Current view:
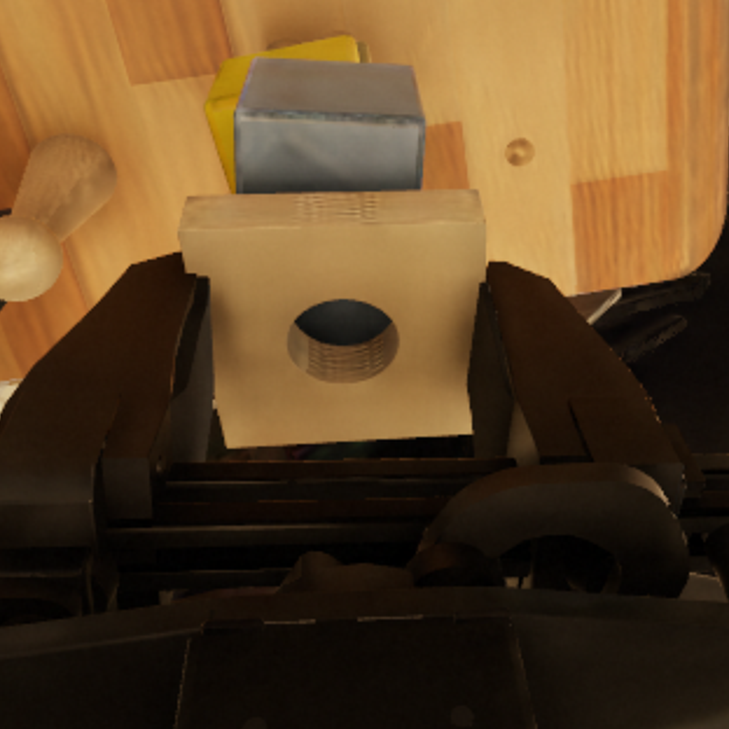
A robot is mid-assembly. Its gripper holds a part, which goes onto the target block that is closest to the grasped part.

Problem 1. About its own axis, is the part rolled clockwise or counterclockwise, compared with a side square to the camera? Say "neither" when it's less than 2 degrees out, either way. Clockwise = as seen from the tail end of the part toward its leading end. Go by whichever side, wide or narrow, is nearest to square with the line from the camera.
Counterclockwise

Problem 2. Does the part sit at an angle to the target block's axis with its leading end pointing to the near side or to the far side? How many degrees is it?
Near side, 7 degrees

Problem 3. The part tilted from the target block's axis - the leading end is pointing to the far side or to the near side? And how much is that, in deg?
Near side, 7 degrees

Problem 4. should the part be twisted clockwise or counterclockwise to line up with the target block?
clockwise
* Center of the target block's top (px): (327, 286)
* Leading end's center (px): (345, 304)
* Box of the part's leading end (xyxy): [186, 179, 479, 412]
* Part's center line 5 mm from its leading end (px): (345, 324)
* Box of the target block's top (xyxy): [231, 109, 429, 431]
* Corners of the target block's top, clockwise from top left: (231, 109), (429, 118), (405, 431), (239, 431)
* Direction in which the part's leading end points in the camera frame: [-0.10, -0.56, 0.82]
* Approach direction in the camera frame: [-0.10, -0.46, 0.88]
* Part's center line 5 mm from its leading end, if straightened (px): (345, 321)
